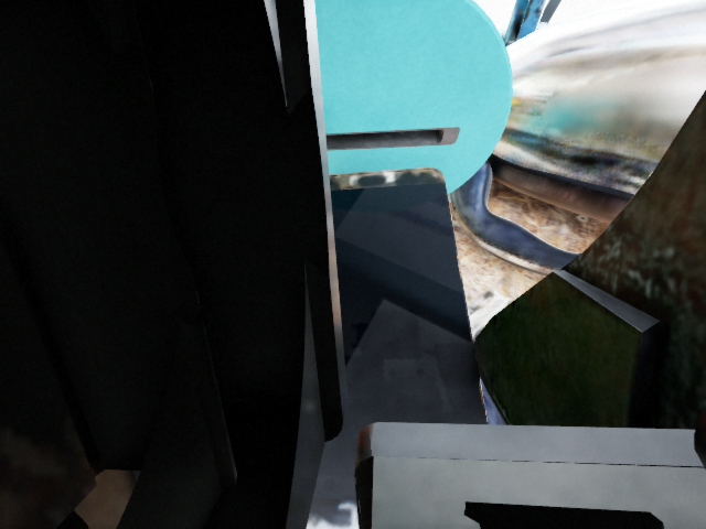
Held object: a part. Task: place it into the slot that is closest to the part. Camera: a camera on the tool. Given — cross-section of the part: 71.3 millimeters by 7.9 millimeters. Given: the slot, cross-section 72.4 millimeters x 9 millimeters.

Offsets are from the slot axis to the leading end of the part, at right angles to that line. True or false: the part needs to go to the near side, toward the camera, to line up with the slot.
True

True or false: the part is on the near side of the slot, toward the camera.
False

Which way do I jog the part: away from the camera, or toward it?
toward

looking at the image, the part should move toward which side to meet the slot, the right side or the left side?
the right side

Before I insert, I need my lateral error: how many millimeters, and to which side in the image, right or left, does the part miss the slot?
1.6 mm, left

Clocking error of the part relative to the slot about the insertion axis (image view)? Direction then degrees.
CCW 2 deg

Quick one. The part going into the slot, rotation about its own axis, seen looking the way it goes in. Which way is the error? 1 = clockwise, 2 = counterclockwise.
2

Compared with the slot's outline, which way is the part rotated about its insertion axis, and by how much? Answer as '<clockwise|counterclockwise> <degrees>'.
counterclockwise 2
